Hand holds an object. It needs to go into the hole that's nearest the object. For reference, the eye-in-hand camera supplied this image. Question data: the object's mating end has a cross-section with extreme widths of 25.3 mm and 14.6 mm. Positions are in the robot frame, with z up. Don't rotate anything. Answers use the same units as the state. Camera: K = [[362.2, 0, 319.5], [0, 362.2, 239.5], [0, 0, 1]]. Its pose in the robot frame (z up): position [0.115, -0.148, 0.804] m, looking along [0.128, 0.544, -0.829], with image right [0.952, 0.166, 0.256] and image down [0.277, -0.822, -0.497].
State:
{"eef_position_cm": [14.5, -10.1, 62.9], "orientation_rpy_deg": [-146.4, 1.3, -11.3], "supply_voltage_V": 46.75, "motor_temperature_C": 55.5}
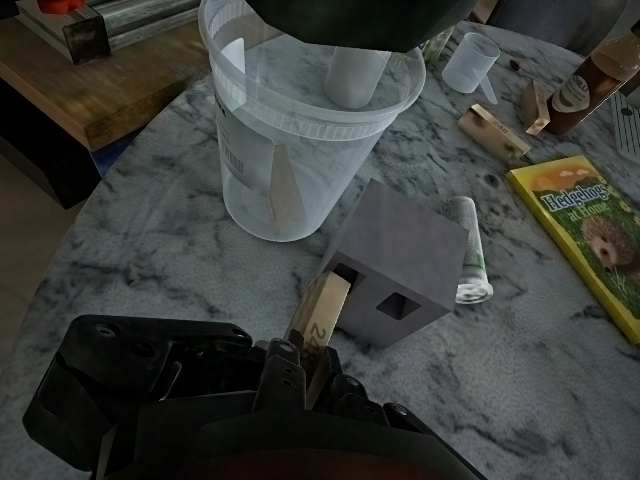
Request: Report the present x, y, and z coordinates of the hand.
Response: [14.5, -10.1, 62.9]
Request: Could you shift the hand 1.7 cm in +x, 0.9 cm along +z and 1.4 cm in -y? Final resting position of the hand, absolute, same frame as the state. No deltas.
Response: [16.2, -11.5, 63.8]
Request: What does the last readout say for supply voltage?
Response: 46.75 V
